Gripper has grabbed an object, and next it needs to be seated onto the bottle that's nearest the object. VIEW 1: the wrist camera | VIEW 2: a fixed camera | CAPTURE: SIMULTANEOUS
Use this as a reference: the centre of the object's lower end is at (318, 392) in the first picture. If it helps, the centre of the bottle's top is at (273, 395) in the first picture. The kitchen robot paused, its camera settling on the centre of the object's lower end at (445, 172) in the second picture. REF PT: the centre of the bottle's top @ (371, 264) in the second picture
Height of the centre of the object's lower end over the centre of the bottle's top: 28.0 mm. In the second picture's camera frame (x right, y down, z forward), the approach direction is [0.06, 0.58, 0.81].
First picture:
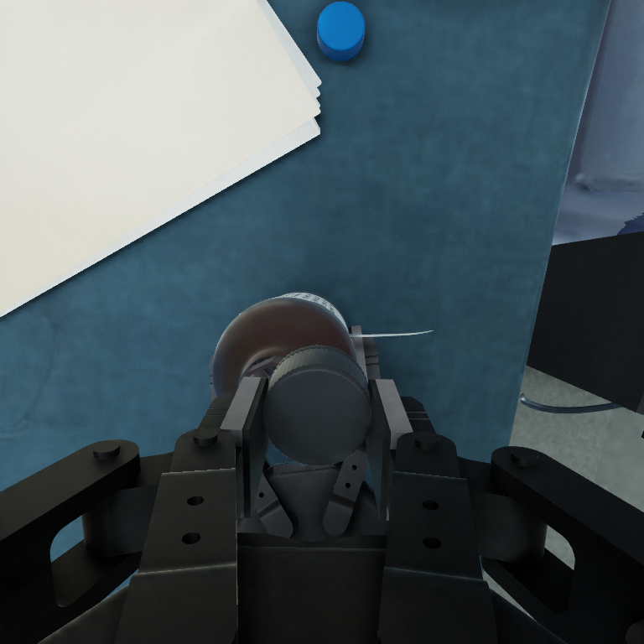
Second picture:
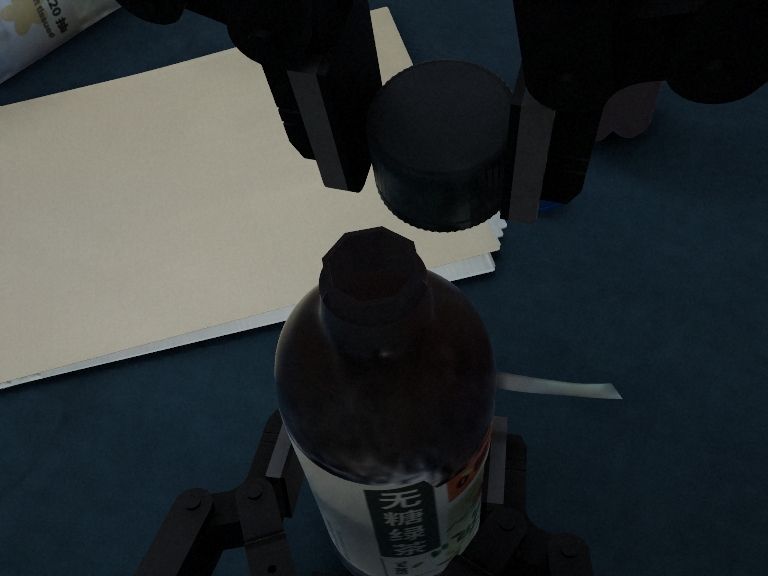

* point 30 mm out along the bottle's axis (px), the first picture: (263, 417)
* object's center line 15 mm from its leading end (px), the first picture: (317, 412)
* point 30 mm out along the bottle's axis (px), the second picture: (361, 177)
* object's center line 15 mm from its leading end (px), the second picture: (442, 127)
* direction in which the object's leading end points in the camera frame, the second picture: [0.11, 0.44, 0.89]
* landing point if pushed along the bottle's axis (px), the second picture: (445, 253)
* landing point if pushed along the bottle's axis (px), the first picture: (319, 375)
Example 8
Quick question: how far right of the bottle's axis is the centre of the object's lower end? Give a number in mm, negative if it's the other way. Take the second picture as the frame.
17.7
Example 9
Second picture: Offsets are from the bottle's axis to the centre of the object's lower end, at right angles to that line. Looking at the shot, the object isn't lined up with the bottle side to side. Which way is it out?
Right
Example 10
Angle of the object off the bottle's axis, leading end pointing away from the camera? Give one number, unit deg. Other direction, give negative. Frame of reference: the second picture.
9
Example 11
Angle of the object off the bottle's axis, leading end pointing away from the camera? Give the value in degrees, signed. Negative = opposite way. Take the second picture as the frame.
9
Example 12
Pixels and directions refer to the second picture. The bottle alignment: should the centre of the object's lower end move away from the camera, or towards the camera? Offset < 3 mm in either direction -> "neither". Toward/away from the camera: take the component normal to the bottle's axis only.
neither
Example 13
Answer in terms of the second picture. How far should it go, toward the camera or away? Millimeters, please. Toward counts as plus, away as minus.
+2.1 mm
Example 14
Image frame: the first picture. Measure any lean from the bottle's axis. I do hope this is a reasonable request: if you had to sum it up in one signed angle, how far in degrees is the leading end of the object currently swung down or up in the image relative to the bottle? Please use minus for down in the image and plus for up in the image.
+9°
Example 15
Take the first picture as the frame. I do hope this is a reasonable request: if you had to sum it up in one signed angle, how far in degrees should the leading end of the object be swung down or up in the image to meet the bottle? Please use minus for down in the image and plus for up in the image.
-9°
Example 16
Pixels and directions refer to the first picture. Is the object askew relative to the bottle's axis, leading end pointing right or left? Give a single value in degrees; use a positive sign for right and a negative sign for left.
0
